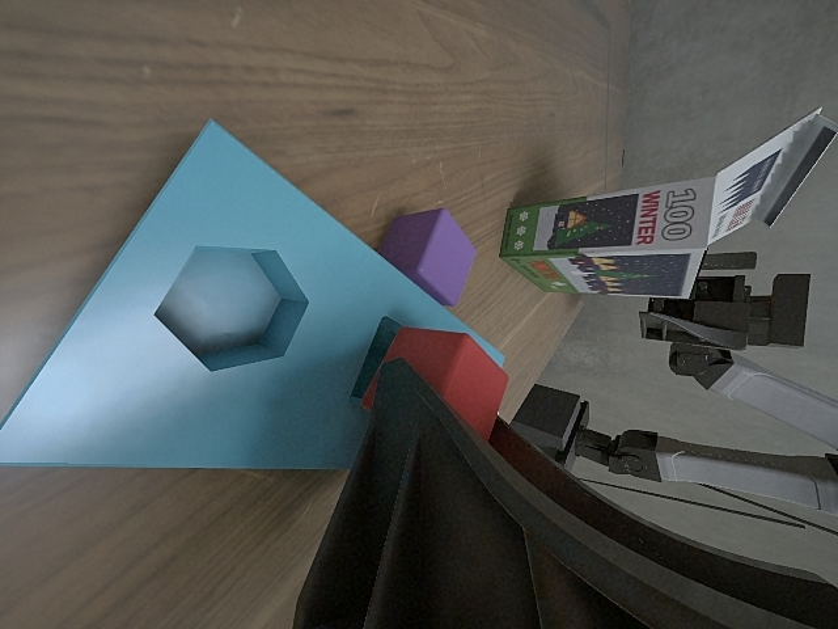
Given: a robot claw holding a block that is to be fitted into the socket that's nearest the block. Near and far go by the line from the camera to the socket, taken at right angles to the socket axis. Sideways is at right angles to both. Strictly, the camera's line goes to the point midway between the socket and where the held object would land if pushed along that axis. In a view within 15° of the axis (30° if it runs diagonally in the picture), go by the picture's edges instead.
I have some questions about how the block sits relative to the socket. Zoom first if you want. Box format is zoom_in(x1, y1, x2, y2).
zoom_in(270, 270, 530, 530)
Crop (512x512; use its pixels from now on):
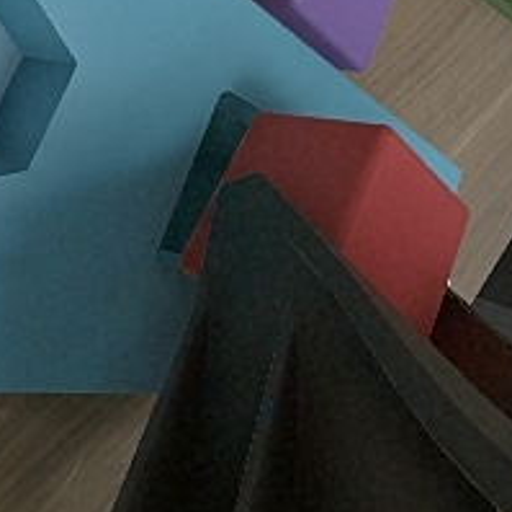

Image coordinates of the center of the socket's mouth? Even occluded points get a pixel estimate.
(248, 196)

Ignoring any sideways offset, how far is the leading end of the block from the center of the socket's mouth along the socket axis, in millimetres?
5 mm

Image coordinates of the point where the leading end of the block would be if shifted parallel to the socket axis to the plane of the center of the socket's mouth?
(257, 213)

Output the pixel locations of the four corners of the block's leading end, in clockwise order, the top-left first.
(255, 107), (343, 182), (283, 321), (172, 264)

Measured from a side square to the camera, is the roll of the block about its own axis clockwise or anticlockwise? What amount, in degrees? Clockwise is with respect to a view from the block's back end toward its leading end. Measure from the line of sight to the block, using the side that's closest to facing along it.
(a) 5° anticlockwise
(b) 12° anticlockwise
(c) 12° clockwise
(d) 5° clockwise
c

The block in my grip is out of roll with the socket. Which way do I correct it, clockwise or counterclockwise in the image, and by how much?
Counterclockwise, by 9°.

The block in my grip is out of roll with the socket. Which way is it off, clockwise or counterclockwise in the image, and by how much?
Clockwise, by 9°.

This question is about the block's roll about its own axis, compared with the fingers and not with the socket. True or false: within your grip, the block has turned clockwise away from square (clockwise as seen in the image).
True

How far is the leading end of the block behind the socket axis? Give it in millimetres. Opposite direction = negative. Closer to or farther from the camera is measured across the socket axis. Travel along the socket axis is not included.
6

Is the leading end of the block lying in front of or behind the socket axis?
Behind

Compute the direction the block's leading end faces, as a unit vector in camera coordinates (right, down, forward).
[-0.69, -0.04, 0.72]

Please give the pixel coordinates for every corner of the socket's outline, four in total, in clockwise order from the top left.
(222, 87), (320, 145), (269, 290), (152, 263)

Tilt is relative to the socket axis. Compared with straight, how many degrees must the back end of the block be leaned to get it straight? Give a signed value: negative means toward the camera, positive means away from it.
+5°

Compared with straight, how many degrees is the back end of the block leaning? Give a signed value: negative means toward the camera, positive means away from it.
-5°
